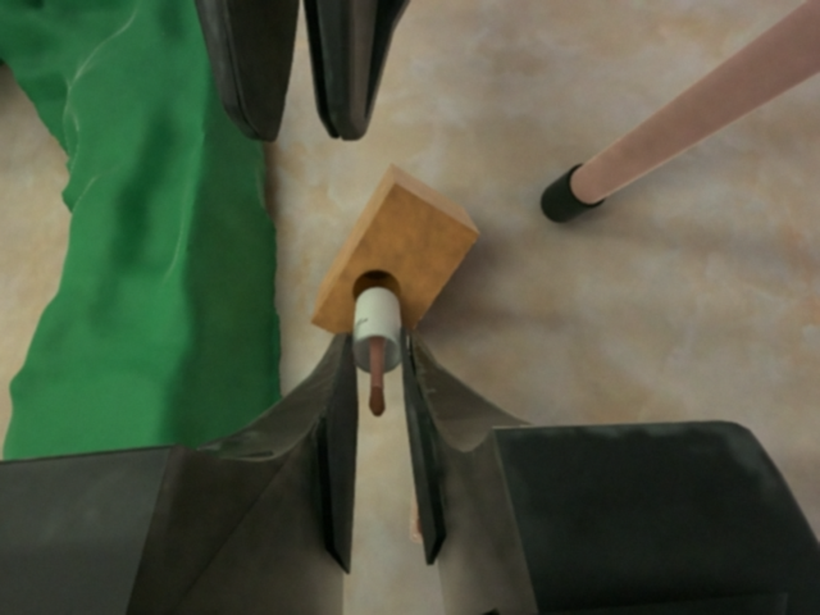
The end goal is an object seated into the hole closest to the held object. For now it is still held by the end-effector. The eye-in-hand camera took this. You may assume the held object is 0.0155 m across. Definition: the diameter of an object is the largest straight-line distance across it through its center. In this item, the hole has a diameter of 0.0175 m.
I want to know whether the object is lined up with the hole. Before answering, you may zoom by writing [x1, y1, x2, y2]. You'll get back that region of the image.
[300, 250, 460, 410]
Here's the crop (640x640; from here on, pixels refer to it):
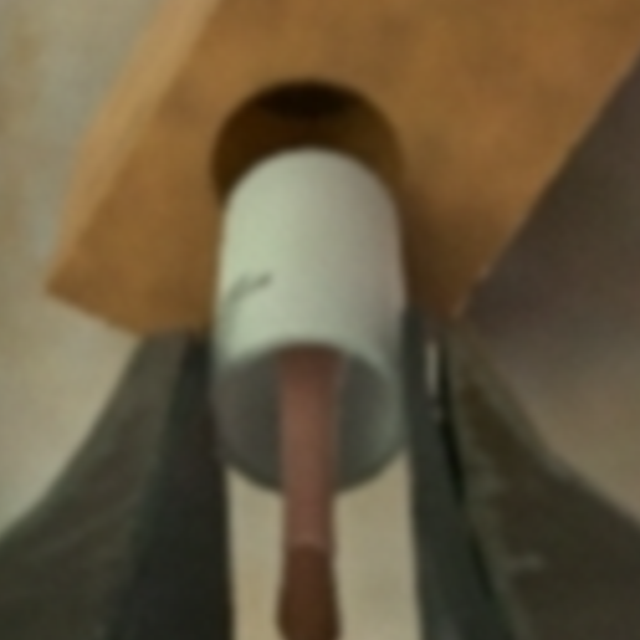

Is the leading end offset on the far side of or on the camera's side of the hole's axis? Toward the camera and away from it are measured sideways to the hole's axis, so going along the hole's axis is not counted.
far side

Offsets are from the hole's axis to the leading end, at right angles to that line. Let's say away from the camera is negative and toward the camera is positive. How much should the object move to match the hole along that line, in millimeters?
+5 mm

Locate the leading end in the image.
(311, 224)

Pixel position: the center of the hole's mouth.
(307, 168)

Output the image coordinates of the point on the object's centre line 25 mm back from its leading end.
(310, 373)

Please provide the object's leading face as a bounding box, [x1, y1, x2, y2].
[225, 147, 396, 298]

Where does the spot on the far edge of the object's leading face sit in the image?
(312, 298)

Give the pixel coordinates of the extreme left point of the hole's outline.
(209, 169)

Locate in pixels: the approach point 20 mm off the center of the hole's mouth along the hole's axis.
(308, 275)

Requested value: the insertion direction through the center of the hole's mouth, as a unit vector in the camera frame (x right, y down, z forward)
[-0.07, -0.46, 0.88]

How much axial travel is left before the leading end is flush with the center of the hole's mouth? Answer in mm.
2 mm

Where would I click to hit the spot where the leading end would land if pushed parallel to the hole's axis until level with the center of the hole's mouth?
(311, 213)
